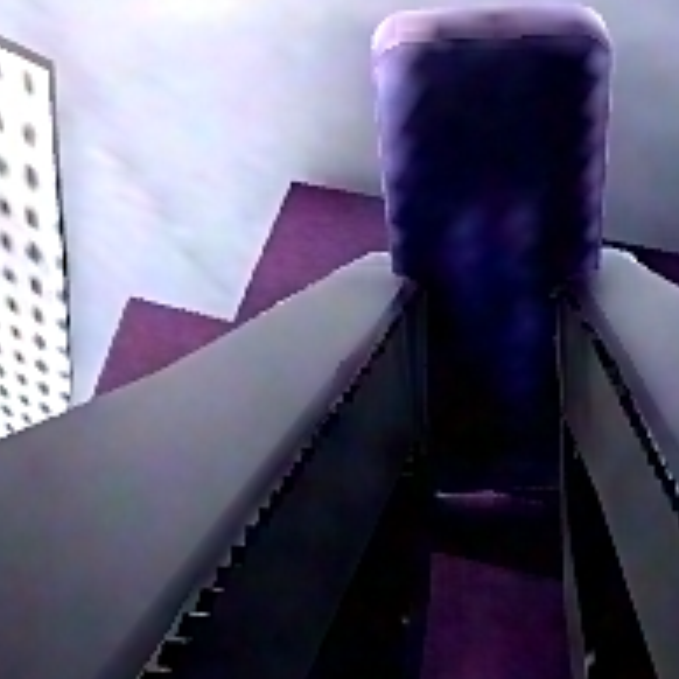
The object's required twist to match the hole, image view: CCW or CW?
CW
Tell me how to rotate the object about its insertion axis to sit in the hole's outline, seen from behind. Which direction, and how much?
Clockwise, 16.7 degrees
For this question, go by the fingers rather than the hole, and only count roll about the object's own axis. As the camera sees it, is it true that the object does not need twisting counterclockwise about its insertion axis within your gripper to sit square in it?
Yes
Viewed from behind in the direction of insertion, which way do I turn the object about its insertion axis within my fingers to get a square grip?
Clockwise
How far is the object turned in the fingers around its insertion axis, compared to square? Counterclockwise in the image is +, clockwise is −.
4.0°
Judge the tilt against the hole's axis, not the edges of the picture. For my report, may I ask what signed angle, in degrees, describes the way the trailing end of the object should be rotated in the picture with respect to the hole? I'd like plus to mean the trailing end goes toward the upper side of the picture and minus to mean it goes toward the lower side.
-23.6°
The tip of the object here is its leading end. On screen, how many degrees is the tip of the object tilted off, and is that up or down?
23.6°, down
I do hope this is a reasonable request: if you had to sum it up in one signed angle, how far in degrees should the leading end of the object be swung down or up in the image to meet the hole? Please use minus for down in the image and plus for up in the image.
+23.6°
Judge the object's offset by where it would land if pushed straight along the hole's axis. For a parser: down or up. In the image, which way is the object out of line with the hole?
up
